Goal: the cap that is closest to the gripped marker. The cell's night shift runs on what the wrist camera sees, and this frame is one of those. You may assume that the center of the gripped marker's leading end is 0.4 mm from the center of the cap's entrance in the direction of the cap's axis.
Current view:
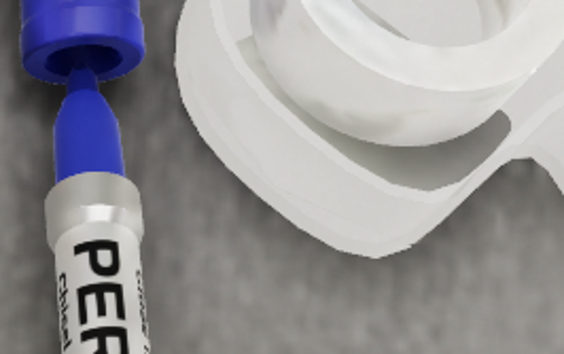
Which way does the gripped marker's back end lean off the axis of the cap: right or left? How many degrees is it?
right, 1 degree

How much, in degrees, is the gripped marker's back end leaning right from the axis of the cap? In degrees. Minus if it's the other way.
1

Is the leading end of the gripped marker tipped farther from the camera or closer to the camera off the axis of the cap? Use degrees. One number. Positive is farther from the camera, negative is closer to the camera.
20

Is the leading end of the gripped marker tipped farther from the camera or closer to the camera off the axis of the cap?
farther

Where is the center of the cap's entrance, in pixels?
(82, 61)

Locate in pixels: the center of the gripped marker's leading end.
(80, 64)

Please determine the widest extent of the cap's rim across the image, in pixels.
74 px

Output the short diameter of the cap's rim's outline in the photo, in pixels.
30 px

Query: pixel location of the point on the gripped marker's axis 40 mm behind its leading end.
(102, 316)

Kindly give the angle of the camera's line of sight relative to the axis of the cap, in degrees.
66 degrees

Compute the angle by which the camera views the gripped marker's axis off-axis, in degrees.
46 degrees

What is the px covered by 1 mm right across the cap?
7.8

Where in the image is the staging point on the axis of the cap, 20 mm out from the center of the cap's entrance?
(92, 207)

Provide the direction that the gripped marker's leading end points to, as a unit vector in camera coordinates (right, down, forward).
[0.01, -0.83, 0.56]

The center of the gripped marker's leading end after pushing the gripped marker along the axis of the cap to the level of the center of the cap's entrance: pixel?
(79, 61)
